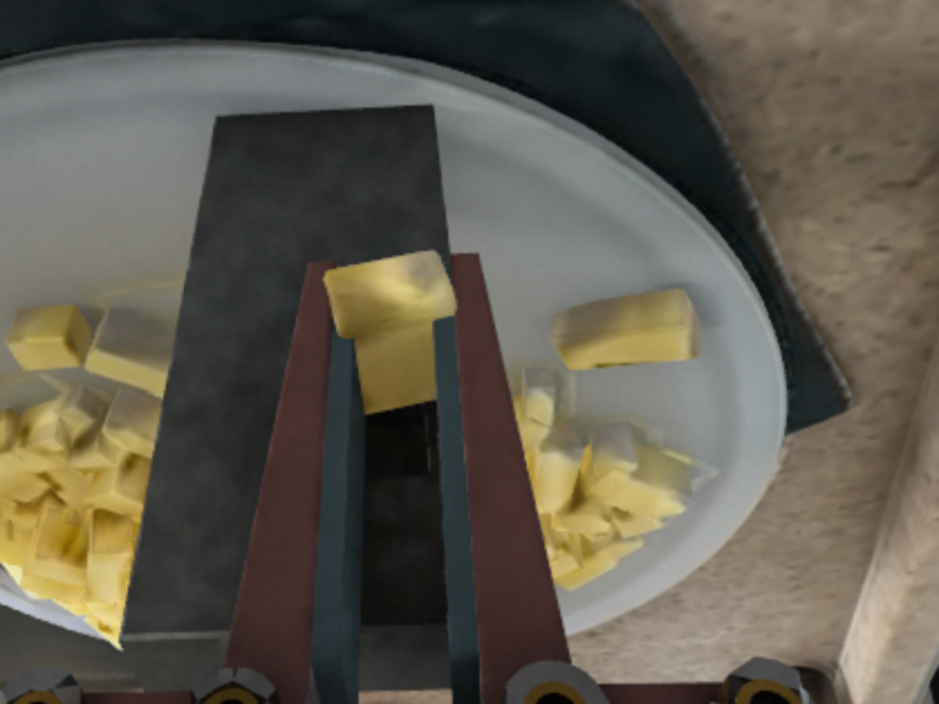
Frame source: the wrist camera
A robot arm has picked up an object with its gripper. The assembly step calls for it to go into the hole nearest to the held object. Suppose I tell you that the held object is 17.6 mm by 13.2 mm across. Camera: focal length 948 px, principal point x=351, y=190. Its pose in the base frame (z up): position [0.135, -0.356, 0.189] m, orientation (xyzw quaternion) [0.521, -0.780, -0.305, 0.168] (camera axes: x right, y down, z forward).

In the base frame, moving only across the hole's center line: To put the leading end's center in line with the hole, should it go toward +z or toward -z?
+z
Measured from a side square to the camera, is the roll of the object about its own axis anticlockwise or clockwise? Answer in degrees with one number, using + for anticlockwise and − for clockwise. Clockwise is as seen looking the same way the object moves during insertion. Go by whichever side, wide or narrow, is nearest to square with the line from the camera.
+12
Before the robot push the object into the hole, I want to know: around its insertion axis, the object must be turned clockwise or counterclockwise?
Clockwise
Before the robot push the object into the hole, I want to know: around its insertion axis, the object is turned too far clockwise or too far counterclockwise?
Too far counterclockwise
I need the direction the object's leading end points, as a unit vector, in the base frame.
[-0.94, 0.35, 0.00]
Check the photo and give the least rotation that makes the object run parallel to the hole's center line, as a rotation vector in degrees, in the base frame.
[0, 0, 0]
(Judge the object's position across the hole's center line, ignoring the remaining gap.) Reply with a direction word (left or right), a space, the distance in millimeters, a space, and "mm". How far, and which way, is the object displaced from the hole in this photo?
right 6 mm
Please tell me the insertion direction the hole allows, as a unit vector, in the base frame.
[-0.94, 0.34, 0.00]
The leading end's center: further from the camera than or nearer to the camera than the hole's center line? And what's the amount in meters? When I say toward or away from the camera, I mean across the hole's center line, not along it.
0.004 m further
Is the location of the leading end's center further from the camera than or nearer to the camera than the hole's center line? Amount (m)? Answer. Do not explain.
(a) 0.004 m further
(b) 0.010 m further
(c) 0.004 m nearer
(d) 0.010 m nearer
a
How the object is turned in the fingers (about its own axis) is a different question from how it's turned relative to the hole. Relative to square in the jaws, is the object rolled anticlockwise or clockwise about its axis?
anticlockwise
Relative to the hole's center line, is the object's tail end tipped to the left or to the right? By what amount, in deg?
0°
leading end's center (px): x=394, y=375
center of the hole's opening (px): x=357, y=429
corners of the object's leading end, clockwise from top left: x=331, y=354, x=437, y=332, x=461, y=396, x=348, y=421
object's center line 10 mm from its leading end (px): x=392, y=332
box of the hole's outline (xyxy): [285, 381, 431, 481]
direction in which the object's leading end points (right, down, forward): [0.06, 0.76, 0.65]
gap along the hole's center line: 0.007 m
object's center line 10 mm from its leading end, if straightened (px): x=392, y=332
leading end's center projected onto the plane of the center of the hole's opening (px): x=396, y=404
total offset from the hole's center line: 0.008 m
